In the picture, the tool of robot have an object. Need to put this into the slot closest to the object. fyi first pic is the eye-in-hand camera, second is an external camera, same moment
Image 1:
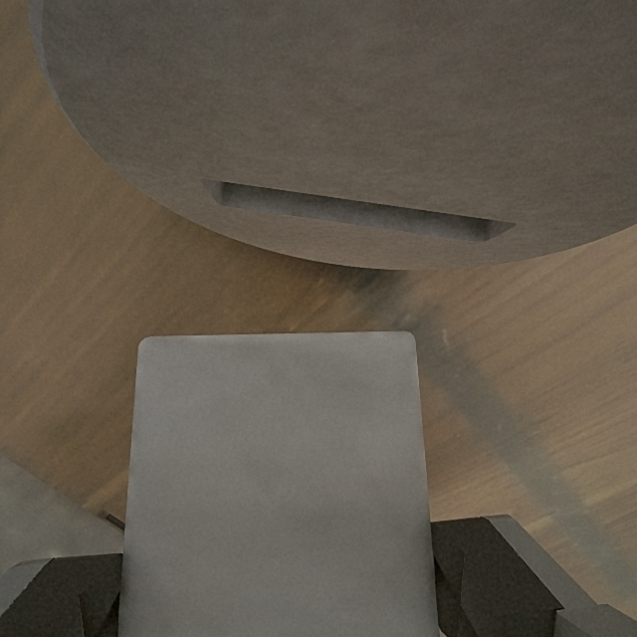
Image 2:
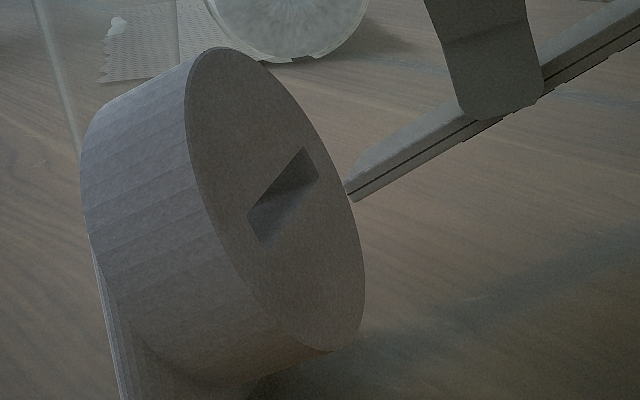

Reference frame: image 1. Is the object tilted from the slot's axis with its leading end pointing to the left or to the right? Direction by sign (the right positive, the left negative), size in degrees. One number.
-8.2

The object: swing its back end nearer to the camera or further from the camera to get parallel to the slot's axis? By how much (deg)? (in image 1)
Further, 4.7 degrees

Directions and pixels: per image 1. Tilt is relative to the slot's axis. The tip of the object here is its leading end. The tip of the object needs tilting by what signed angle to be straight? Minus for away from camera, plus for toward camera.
+4.7°

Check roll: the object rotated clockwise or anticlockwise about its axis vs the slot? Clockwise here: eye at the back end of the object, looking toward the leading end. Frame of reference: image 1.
Clockwise

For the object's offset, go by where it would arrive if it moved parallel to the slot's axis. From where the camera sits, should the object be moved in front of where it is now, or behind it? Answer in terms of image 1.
in front

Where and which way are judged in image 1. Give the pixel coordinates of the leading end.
(286, 330)

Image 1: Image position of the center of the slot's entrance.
(355, 213)

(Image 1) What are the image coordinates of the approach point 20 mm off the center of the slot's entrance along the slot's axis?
(341, 314)

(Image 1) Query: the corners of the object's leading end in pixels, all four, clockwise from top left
(142, 329), (415, 330), (403, 332), (157, 331)

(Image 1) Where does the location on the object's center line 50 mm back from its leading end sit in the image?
(284, 614)

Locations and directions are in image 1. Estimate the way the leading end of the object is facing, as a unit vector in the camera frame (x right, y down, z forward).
[-0.01, -0.99, 0.12]

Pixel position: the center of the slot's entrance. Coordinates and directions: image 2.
(286, 194)

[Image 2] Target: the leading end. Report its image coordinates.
(356, 176)

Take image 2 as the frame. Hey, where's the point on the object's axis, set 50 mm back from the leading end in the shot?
(526, 78)

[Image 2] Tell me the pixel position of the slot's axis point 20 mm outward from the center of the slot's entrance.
(347, 167)

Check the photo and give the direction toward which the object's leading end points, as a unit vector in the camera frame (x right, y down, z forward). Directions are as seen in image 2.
[-0.84, 0.48, 0.26]

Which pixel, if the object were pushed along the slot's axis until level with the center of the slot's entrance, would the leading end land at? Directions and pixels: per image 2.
(278, 210)

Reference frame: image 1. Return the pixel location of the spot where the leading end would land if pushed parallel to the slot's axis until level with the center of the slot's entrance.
(304, 208)

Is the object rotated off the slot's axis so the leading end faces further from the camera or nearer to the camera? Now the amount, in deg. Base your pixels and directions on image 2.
Nearer, 7.0 degrees

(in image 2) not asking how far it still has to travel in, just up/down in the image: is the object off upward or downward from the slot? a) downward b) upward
a

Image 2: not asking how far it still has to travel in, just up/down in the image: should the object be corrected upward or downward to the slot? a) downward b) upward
b
